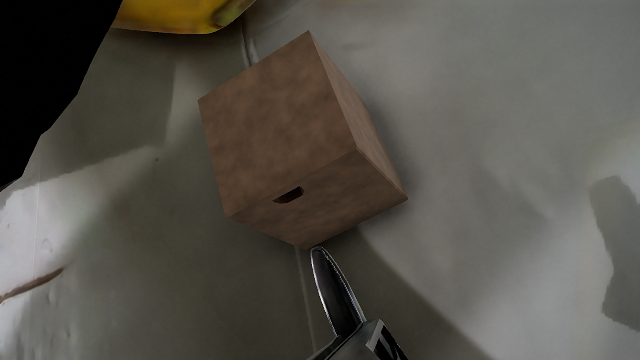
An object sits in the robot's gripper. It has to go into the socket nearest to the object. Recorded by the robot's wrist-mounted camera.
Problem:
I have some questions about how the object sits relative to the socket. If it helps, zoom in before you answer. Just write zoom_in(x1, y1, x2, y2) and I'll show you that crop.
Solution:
zoom_in(150, 30, 480, 360)
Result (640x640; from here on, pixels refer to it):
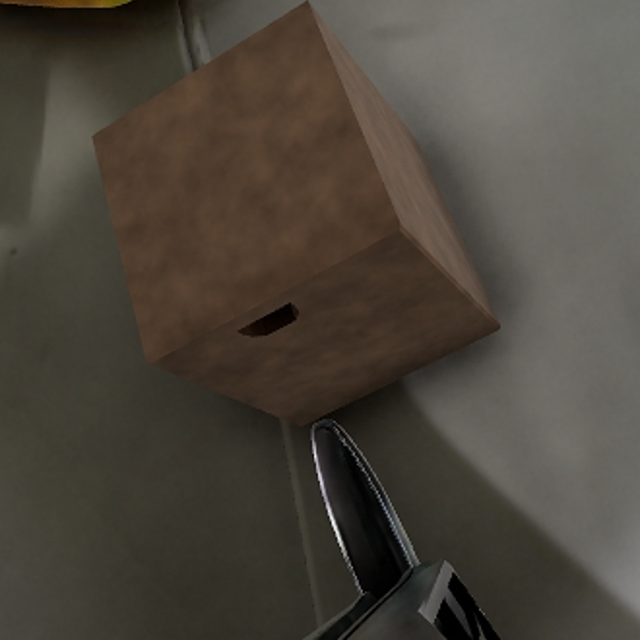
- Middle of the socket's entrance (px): [272, 322]
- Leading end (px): [325, 422]
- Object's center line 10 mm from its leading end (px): [359, 500]
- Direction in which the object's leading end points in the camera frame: [-0.39, -0.85, 0.34]

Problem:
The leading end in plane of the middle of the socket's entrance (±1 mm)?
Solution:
No
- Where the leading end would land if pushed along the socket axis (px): [280, 287]

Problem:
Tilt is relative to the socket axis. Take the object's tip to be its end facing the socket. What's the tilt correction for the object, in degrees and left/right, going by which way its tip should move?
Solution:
5.1° right

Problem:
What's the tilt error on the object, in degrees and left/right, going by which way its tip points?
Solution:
5.1° left

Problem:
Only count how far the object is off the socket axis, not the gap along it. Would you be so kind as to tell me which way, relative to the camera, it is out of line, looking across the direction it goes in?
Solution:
Toward the camera

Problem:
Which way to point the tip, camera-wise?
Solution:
Away from the camera.
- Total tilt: 8.7 deg
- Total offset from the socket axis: 9.2 mm
